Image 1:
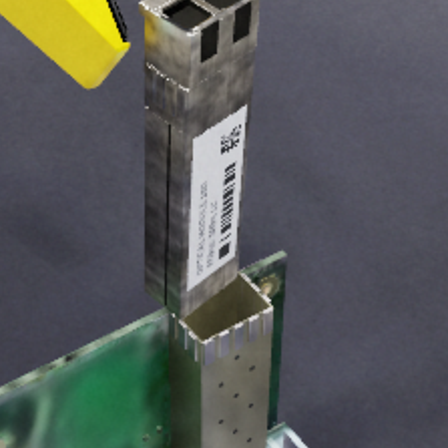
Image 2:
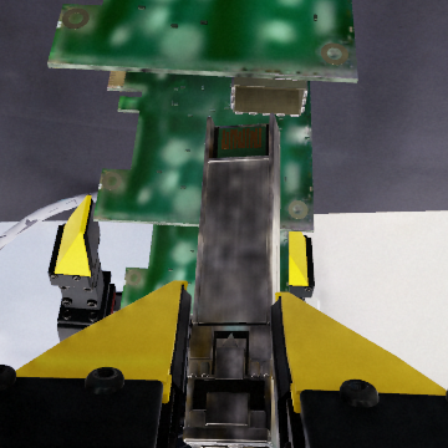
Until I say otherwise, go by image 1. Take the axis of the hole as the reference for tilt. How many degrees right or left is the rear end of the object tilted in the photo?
2° right.
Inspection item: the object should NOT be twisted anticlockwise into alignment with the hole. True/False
True
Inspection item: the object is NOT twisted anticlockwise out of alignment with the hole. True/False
False
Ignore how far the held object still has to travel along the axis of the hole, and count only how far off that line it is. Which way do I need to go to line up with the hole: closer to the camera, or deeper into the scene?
Deeper into the scene.
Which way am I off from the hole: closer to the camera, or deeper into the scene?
Closer to the camera.
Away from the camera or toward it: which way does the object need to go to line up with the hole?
away
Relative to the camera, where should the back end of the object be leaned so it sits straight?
Away from the camera
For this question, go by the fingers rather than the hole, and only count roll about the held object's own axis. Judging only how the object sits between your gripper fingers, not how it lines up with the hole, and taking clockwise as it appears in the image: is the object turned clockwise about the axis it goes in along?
No
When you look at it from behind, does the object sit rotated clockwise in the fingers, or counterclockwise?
counterclockwise
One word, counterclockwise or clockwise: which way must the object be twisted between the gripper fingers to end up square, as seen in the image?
clockwise
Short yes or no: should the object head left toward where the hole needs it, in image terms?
No
